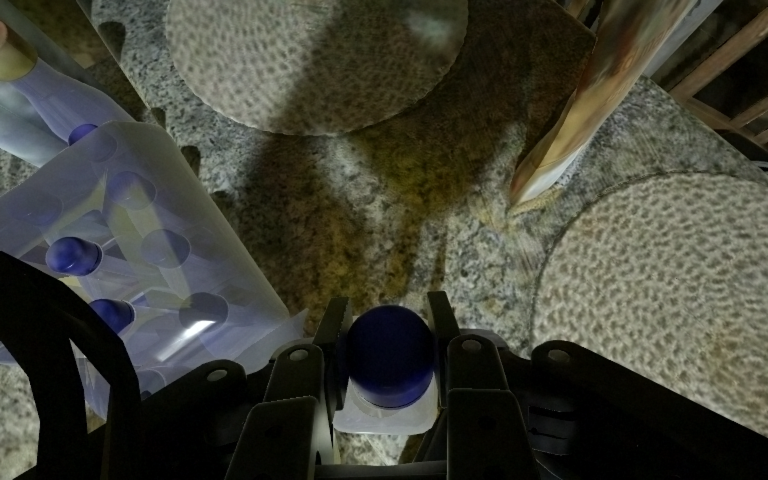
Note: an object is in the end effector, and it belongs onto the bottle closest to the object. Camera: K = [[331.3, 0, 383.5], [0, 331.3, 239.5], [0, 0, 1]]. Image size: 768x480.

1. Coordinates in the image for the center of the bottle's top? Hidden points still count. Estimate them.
[380, 381]
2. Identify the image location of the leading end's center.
[391, 364]
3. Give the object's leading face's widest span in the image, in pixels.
86
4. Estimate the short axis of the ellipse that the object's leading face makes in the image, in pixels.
83
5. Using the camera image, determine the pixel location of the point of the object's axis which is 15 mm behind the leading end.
[388, 348]
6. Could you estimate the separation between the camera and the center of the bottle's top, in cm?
14.4 cm
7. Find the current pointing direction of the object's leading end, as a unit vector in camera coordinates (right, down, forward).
[0.08, 0.64, 0.77]
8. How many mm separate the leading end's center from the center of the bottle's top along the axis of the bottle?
Unclear from nearly end-on: about 0 to 16 mm. A side view would settle it.
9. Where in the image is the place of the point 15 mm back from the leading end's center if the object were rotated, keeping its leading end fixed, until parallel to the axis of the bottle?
[392, 367]
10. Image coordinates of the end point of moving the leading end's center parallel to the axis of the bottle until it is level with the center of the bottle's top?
[391, 361]
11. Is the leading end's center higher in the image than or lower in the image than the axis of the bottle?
Higher
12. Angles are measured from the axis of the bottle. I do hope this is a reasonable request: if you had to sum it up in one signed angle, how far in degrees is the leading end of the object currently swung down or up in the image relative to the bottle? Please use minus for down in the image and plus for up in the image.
-23°
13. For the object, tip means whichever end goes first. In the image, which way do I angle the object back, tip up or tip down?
Tip up
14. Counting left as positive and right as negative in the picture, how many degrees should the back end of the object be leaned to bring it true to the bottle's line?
-4°
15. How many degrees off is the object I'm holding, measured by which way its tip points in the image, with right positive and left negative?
4°
